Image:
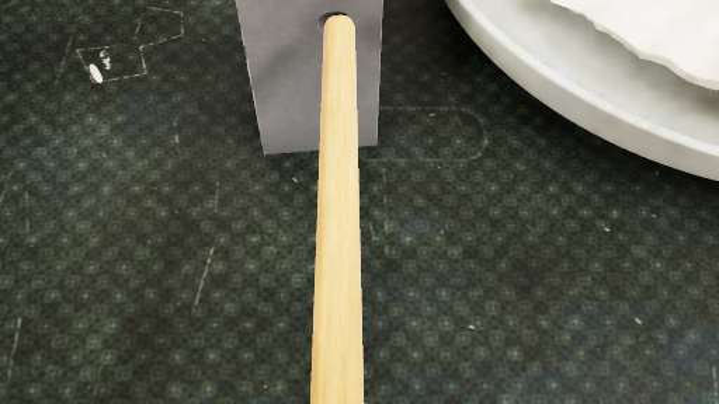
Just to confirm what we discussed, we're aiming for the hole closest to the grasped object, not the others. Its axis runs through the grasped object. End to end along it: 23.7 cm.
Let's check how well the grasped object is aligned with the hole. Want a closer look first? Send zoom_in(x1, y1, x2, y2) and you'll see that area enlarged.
zoom_in(210, 0, 410, 200)
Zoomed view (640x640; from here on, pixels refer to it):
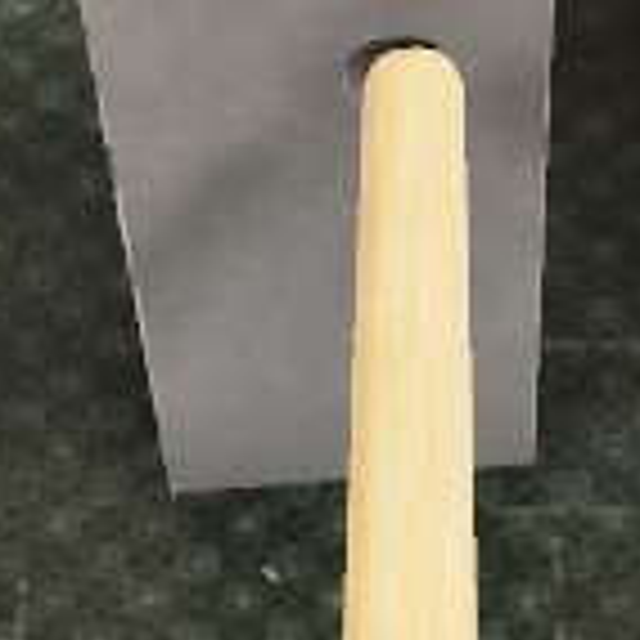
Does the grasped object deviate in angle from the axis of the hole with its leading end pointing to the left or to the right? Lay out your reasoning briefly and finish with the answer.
Leading end at (413, 79)
30 mm back along its center line: (411, 477)
If it were straight, that would be at (470, 531)
The difference has a component of 51.8 px to the left
At about 21.28 px/mm, that's 51.8 / 21.28 = 2.4 mm
Its tail end leans asin(2.4 / 30) = 5° that way, so its leading end points to the right
Answer: Right
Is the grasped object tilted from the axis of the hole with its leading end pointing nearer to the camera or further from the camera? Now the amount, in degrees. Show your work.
If it were straight, the grasped object would be seen about 45° from end-on
It's seen about 37° from end-on
Its tail end leans 45 - 37 = 8° nearer to the camera, so its leading end points further from the camera
Answer: Further, 8°
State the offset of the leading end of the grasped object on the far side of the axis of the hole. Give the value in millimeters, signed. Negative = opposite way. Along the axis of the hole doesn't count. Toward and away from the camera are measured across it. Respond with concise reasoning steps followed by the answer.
Leading end at (413, 79), hole at (397, 78)
Gap along the axis ≈ 4.6 mm
Pushed straight in, it lands at (406, 20)
Its miss has a component of 56.6 px nearer to the camera
Scale that way ≈ 13.05 px/mm
Offset = 56.6 / 13.05 = 4.3 mm
Answer: -4.3
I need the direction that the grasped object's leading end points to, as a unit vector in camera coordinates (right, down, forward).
[-0.01, -0.77, 0.64]
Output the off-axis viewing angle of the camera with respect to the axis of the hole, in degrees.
45°
